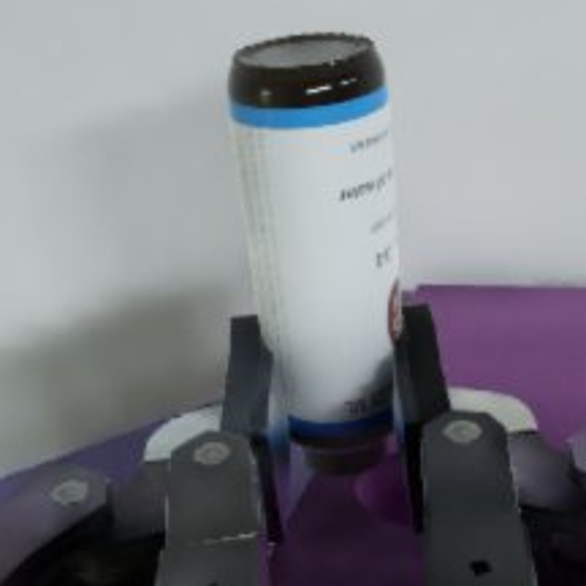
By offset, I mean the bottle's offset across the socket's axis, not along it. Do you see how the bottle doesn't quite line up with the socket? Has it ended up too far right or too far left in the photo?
It's ended up too far left.
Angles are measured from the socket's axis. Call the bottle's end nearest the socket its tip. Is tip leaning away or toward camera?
away
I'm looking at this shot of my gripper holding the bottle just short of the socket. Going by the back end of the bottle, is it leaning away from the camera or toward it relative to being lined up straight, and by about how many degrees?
Toward the camera, 6°
